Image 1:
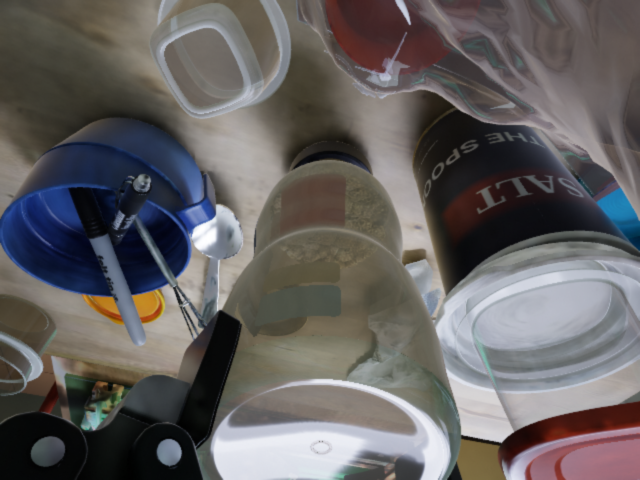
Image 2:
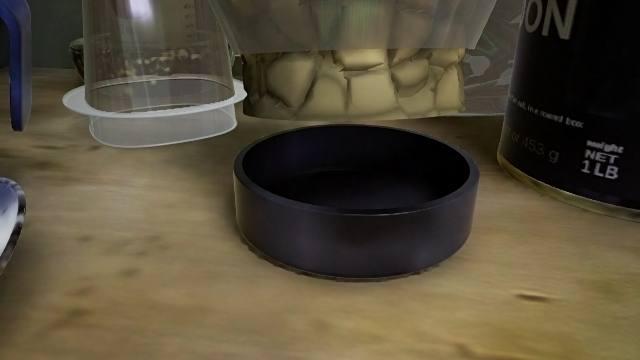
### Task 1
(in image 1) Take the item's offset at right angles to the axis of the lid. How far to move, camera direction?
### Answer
2.7 mm away from the camera.

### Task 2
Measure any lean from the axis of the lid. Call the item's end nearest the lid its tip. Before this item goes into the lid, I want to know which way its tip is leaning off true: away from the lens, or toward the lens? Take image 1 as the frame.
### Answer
Away from the lens
